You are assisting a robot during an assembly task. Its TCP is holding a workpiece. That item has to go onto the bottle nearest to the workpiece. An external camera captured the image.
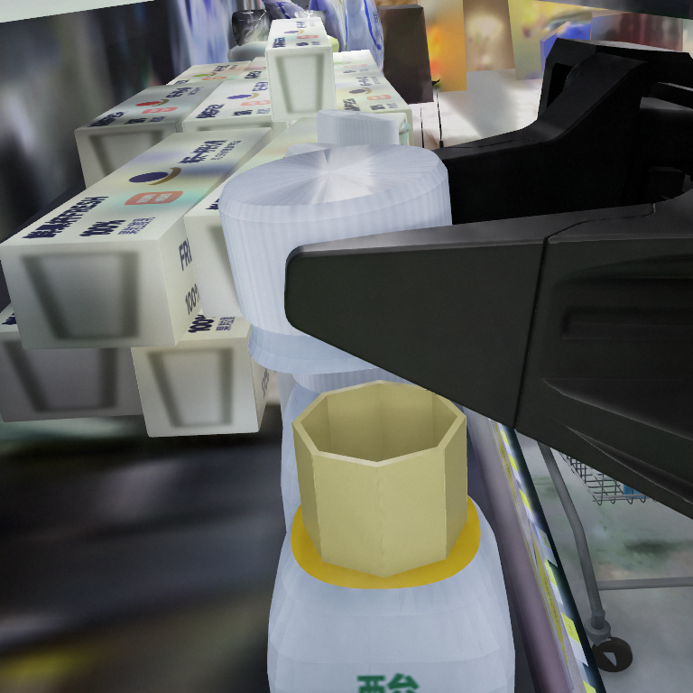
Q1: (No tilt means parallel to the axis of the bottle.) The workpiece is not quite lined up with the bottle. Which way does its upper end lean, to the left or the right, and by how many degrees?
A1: To the left, 4.0°
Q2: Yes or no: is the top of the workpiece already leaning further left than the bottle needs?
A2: yes
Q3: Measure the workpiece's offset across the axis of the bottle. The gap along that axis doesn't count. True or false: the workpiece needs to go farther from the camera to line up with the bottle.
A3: False
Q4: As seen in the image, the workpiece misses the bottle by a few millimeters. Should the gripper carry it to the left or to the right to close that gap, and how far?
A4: To the right, 3 mm
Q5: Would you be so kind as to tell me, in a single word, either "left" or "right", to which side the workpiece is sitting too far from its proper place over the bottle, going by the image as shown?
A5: left
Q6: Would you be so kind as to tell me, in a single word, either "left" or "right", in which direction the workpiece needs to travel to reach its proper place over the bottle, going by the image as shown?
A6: right
